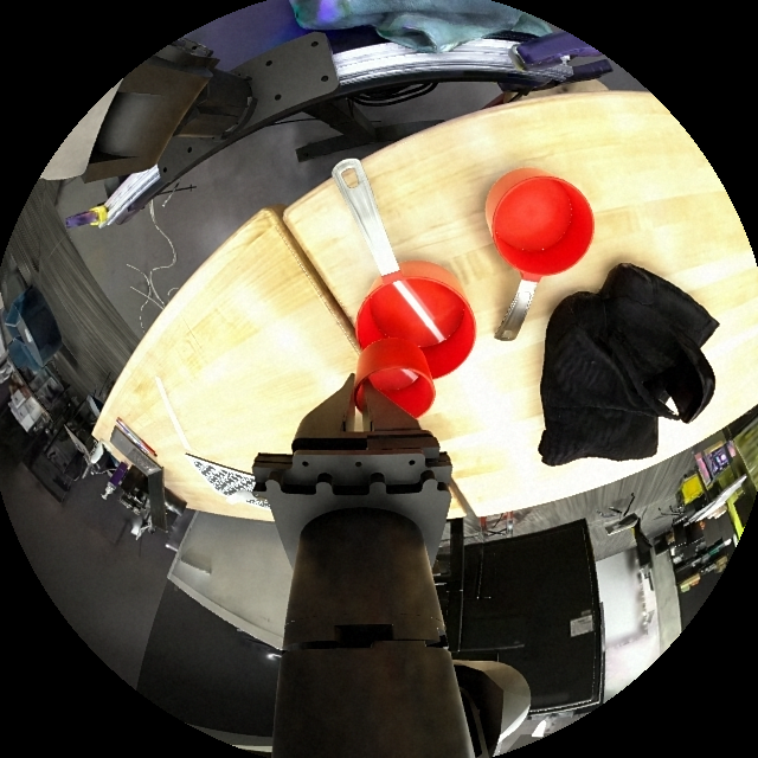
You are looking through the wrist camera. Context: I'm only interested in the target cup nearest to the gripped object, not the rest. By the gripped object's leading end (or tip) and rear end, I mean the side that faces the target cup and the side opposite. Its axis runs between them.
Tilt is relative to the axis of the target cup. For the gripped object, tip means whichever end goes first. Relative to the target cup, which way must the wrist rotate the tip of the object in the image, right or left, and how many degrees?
Right, 10 degrees
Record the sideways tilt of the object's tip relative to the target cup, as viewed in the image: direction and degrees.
Left, 10°
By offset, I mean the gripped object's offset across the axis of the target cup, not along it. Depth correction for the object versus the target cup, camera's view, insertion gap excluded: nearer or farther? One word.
nearer
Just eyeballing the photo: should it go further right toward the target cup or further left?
It should go further right.
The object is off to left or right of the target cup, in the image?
Left
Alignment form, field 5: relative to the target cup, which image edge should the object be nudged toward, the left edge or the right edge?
Right edge
